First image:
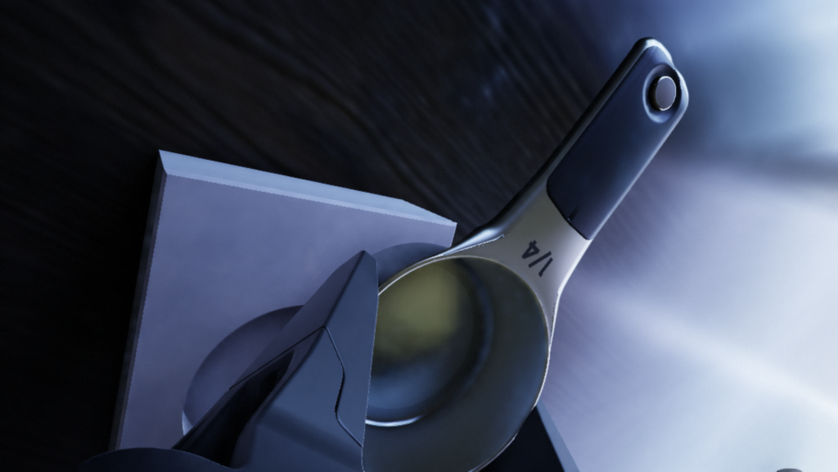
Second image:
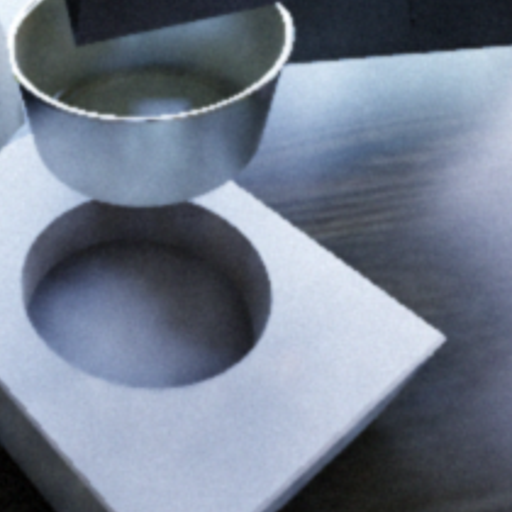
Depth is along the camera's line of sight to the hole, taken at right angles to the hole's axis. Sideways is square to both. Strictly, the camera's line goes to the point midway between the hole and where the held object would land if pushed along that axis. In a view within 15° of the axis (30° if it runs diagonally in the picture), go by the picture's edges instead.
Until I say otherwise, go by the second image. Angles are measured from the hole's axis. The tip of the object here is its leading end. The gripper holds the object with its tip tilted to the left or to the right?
The tip is tilted to the right.

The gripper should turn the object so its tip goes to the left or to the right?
So the tip goes to the left.

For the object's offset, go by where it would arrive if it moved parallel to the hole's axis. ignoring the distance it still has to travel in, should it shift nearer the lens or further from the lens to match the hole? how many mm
nearer the lens, 35.0 mm

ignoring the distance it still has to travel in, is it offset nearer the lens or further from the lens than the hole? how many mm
further from the lens, 35.0 mm

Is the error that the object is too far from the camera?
Yes

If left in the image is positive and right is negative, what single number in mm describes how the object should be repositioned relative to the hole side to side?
-4.6 mm

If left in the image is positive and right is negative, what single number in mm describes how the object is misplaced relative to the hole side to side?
+4.6 mm
